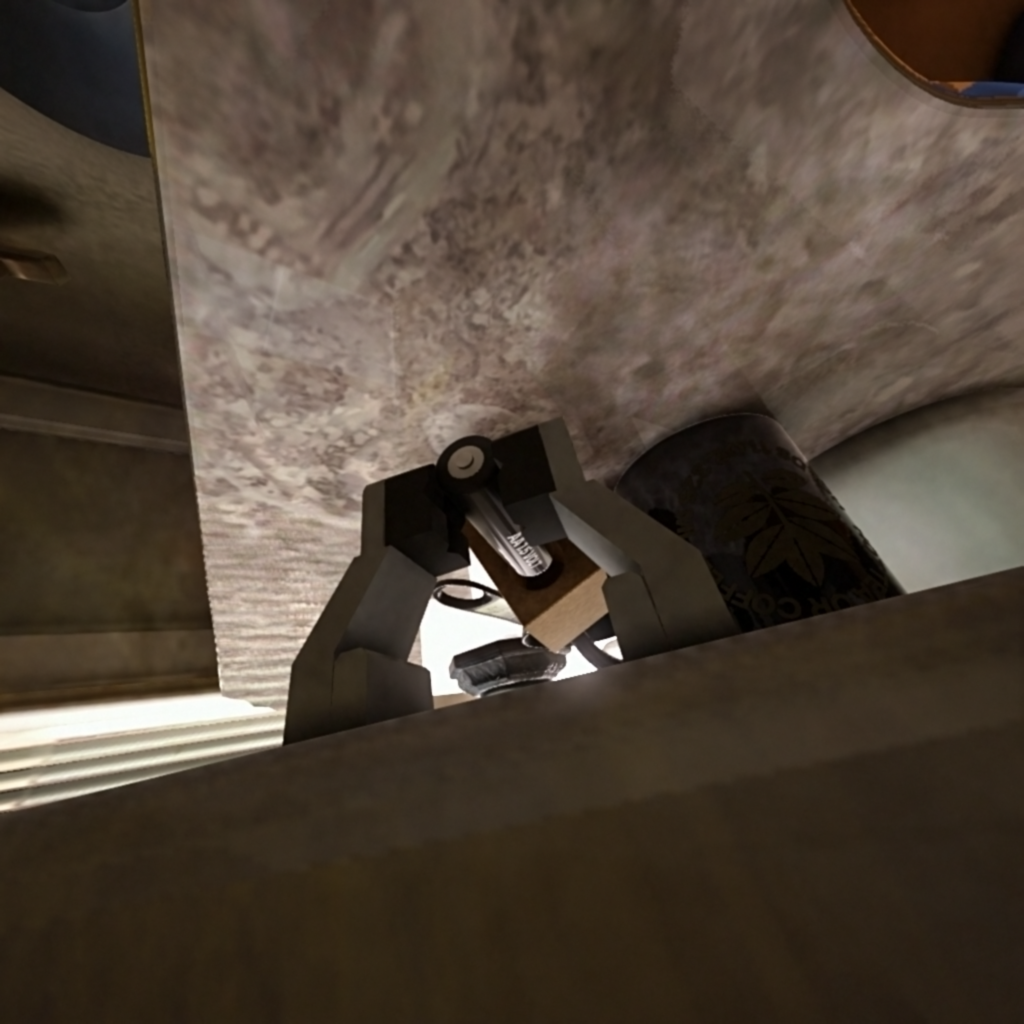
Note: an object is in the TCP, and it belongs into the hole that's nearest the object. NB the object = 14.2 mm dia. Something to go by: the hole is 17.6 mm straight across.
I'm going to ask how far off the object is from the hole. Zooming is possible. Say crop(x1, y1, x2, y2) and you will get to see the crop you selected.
crop(420, 450, 600, 630)
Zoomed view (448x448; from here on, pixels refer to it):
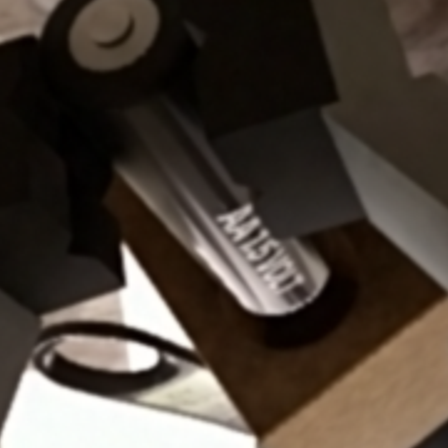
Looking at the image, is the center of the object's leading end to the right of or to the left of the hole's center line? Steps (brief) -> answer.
Leading end at [276, 259], hole at [287, 278]
Gap along the axis ≈ 2.3 mm
Pushed straight in, it lands at [281, 266]
Its miss has a component of 5.7 px to the left
Scale that way ≈ 8.0 px/mm
Offset = 5.7 / 8.0 = 0.7 mm
So: left
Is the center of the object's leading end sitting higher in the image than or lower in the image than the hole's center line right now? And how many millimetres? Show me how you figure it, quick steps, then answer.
Leading end at [276, 259], hole at [287, 278]
Gap along the axis ≈ 2.3 mm
Pushed straight in, it lands at [281, 266]
Its miss has a component of 12.7 px toward the top of the picture
Scale that way ≈ 7.66 px/mm
Offset = 12.7 / 7.66 = 1.7 mm
So: higher, 1.7 mm
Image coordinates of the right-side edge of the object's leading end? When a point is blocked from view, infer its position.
[334, 252]
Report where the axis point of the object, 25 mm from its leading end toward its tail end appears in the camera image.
[211, 167]
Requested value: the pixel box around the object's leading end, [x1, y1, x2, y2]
[221, 206, 334, 316]
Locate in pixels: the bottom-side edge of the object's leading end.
[278, 316]
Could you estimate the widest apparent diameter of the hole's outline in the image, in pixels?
145 px
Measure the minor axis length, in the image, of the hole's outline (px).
131 px
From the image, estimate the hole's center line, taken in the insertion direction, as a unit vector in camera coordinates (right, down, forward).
[0.29, 0.46, 0.84]
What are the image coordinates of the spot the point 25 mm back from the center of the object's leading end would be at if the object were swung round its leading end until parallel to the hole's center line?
[213, 166]
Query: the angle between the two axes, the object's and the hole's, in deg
1 deg
